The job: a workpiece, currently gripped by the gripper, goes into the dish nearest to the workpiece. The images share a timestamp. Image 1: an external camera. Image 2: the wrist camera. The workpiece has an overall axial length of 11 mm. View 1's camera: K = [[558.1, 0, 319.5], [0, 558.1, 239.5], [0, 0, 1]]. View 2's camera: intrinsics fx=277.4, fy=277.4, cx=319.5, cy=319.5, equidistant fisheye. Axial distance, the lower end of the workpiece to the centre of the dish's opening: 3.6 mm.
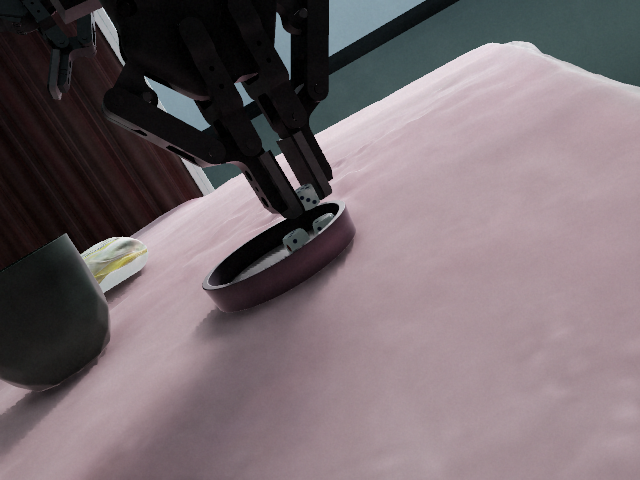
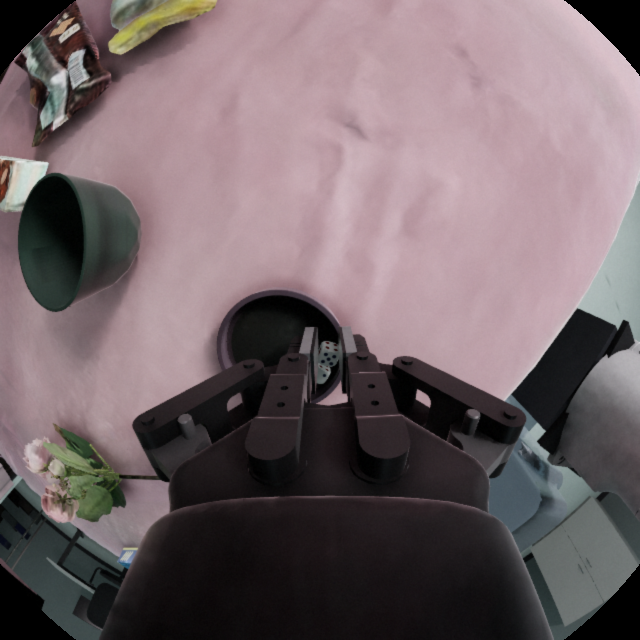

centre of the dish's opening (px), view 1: (272, 242)
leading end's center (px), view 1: (311, 205)
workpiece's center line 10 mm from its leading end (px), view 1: (302, 189)
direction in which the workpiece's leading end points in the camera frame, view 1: [0.43, 0.82, 0.38]
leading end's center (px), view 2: (328, 348)
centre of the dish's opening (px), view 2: (279, 356)
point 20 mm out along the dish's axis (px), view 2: (274, 371)
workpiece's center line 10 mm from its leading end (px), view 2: (328, 358)
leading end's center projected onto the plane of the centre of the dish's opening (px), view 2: (328, 346)
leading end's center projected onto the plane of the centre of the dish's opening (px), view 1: (314, 211)

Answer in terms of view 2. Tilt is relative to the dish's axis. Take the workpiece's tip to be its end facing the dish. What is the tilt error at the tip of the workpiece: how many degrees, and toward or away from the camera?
8° toward the camera

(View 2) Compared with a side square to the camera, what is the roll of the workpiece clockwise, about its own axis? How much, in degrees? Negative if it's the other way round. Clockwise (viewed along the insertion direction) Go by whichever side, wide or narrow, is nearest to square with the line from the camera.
19

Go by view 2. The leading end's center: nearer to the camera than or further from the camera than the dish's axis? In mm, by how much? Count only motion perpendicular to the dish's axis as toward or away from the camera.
nearer, 12.2 mm

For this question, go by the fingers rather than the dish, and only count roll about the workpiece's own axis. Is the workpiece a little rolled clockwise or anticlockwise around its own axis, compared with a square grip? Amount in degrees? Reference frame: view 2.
clockwise, 20°
